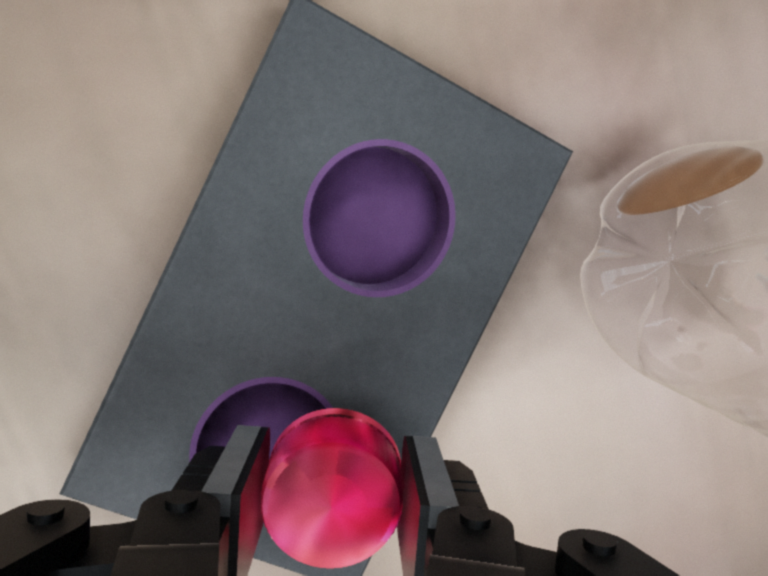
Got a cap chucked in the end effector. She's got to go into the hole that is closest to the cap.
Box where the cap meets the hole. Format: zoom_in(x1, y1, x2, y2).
zoom_in(60, 126, 510, 576)
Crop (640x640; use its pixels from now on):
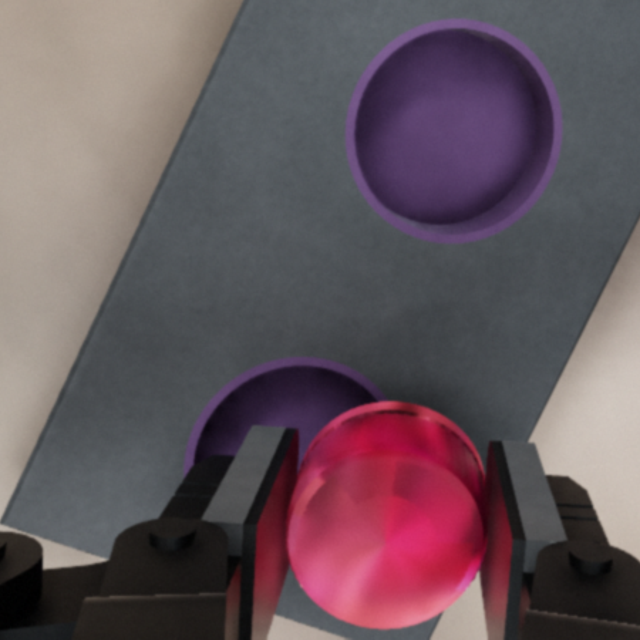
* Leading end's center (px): (391, 489)
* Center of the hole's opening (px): (296, 463)
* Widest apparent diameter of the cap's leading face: 188 px
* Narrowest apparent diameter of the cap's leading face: 171 px
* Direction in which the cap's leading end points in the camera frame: [-0.02, -0.23, 0.97]
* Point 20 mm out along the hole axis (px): (305, 516)
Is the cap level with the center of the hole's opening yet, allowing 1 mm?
No
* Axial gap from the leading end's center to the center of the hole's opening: 8.7 mm
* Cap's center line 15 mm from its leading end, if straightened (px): (407, 531)
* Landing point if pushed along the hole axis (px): (383, 467)
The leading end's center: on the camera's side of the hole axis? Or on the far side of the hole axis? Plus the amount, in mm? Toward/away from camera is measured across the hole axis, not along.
Far side, 5.4 mm
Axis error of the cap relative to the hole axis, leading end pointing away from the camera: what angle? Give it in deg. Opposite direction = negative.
-1
